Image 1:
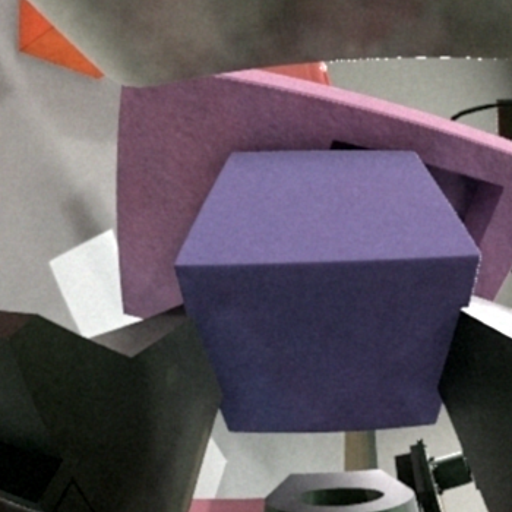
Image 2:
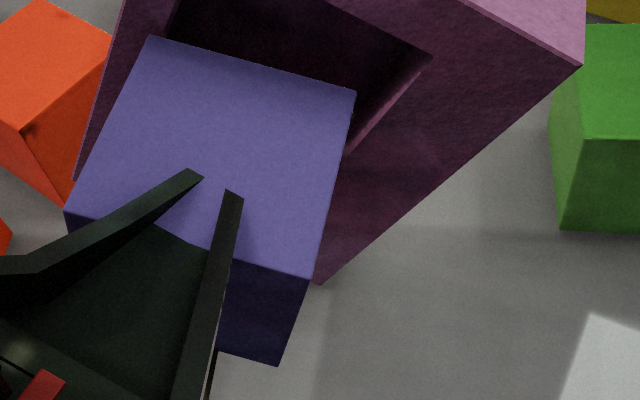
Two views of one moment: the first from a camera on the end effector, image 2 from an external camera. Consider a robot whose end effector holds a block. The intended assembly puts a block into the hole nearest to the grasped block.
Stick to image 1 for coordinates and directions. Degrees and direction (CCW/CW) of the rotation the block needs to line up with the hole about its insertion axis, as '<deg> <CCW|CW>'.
14 CW

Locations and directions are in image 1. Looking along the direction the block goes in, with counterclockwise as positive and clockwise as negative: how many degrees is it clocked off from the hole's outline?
14°

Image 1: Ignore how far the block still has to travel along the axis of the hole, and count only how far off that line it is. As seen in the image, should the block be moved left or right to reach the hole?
Right

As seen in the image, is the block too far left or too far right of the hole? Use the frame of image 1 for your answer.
Too far left

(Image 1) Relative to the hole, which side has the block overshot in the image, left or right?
Left

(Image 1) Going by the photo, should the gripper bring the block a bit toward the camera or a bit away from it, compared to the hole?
A bit away from the camera, 11.0 mm.

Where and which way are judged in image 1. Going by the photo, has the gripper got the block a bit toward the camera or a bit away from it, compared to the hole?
A bit toward the camera, 11.0 mm.
